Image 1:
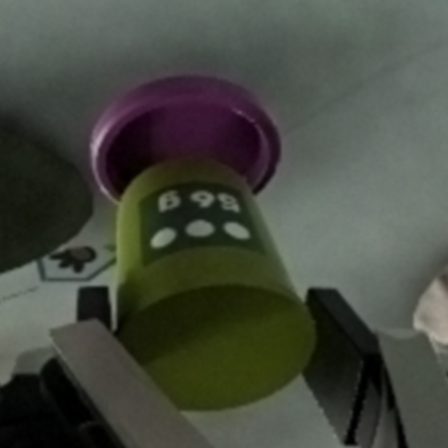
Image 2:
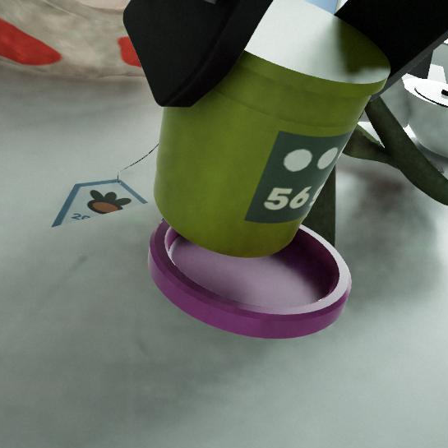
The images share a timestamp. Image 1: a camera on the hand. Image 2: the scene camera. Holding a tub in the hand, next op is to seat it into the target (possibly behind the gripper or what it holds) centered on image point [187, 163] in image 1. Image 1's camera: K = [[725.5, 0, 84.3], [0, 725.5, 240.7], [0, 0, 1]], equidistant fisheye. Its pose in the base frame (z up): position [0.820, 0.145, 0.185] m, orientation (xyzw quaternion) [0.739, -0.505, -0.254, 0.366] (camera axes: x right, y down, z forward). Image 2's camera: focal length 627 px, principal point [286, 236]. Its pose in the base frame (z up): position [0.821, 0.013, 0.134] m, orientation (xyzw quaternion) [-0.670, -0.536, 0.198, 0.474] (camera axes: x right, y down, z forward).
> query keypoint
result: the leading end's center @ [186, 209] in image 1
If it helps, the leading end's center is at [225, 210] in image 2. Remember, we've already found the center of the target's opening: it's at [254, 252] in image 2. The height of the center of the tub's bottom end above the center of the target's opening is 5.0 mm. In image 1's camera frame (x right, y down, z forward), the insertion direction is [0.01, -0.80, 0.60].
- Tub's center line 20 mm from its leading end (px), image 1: [193, 262]
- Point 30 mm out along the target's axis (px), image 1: [198, 256]
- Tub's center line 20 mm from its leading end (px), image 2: [249, 143]
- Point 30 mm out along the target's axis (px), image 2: [283, 140]
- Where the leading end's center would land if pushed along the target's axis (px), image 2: [221, 227]
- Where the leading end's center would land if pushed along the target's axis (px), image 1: [184, 195]
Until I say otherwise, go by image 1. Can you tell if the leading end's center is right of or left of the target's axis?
Left
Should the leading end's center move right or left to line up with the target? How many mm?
1.8 mm right
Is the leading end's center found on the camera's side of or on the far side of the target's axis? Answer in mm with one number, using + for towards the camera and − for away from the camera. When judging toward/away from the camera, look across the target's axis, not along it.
-12.8
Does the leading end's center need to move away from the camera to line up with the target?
No
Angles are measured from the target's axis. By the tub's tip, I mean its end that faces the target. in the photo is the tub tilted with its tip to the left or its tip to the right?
left
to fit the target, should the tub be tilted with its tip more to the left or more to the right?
right
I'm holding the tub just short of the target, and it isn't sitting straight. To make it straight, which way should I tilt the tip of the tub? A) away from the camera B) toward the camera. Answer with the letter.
B
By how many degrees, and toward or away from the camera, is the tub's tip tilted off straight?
9 degrees, away from the camera.
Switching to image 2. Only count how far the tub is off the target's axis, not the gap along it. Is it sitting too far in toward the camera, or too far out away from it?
Too far out away from it
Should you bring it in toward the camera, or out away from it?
In toward the camera
